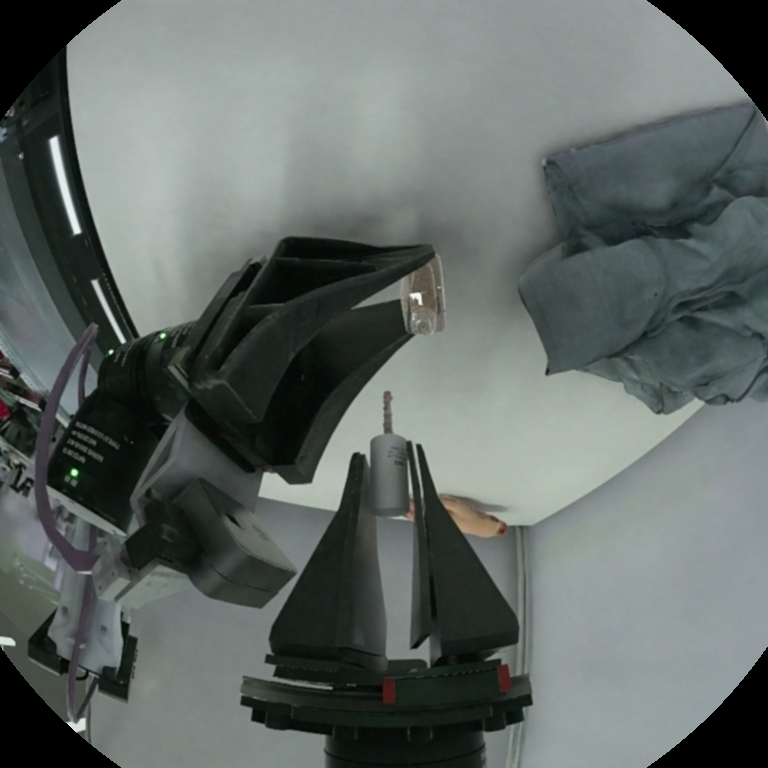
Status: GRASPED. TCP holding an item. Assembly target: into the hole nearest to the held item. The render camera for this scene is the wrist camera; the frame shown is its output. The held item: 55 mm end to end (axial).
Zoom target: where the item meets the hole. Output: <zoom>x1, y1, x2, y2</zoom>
<zoom>310, 260, 510, 460</zoom>
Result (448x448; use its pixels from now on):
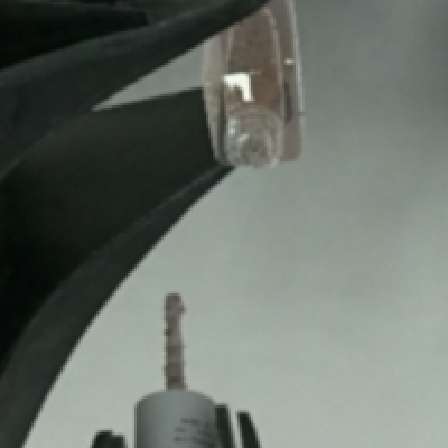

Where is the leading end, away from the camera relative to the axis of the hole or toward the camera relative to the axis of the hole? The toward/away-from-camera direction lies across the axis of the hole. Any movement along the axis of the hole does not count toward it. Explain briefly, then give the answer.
Leading end at (173, 294), hole at (254, 153)
Gap along the axis ≈ 21.0 mm
Pushed straight in, it lands at (180, 218)
Its miss has a component of 68.8 px away from the camera
Scale that way ≈ 3.52 px/mm
Offset = 68.8 / 3.52 = 19.5 mm
Answer: Away

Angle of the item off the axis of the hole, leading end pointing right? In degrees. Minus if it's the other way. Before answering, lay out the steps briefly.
Leading end at (173, 294)
30 mm back along its center line: (176, 432)
If it were straight, that would be at (160, 430)
The difference has a component of 16.2 px right
At about 5.74 px/mm, that's 16.2 / 5.74 = 2.8 mm
Its tail end leans asin(2.8 / 30) = 5° that way, so its leading end points left
Answer: -5
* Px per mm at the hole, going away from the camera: 3.9
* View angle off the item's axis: 53 degrees
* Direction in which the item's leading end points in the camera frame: [-0.01, -0.79, 0.62]
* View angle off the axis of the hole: 41 degrees
